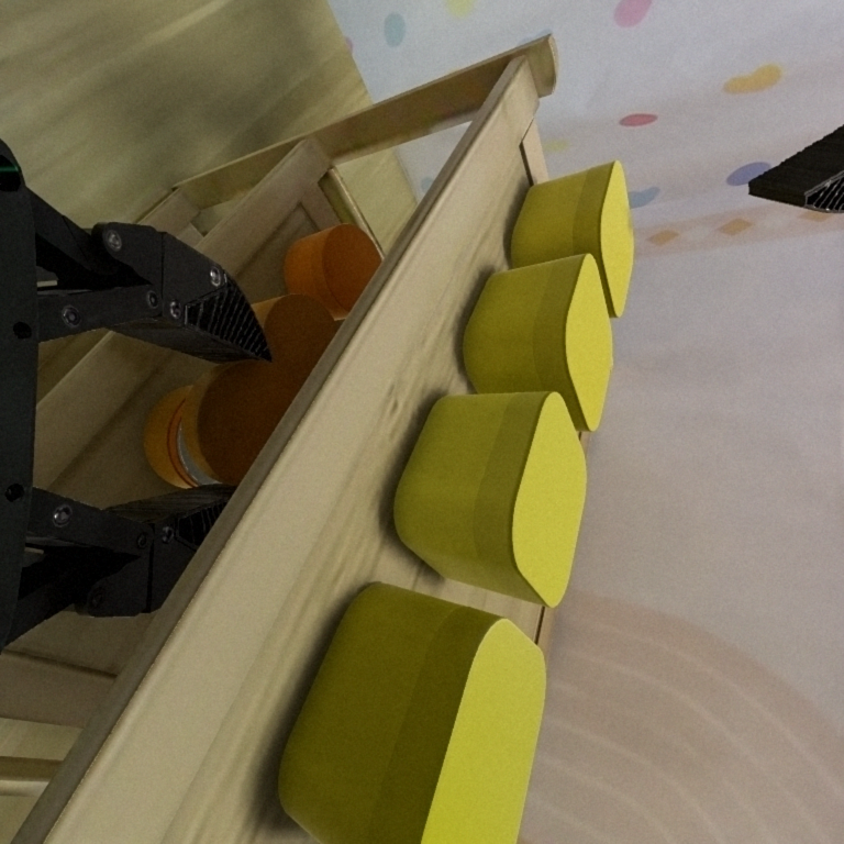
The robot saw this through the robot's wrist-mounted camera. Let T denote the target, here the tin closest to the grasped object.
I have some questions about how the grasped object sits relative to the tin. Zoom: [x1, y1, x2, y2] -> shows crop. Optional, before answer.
[110, 270, 390, 550]
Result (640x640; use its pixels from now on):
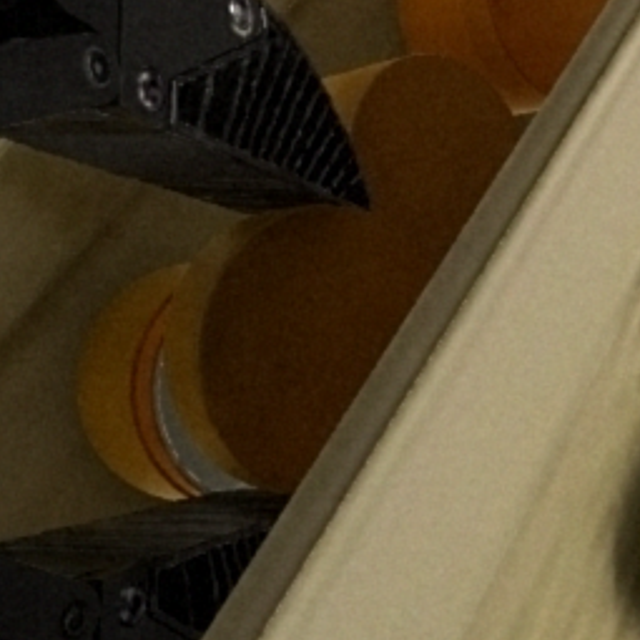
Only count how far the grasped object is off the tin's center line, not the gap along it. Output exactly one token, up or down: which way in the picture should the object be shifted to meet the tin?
down
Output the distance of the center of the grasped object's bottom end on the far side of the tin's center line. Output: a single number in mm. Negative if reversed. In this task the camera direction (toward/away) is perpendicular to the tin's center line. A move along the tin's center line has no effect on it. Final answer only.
-6.7
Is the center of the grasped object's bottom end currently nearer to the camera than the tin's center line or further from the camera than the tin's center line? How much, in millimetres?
Nearer, 6.7 mm
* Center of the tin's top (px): (283, 386)
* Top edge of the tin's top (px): (291, 260)
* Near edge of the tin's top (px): (152, 382)
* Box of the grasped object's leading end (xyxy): [162, 209, 421, 492]
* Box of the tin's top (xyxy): [153, 260, 387, 513]
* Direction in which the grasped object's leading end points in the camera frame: [-0.83, 0.00, 0.56]
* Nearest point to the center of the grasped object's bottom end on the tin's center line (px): (336, 390)
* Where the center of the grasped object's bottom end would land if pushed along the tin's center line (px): (253, 349)
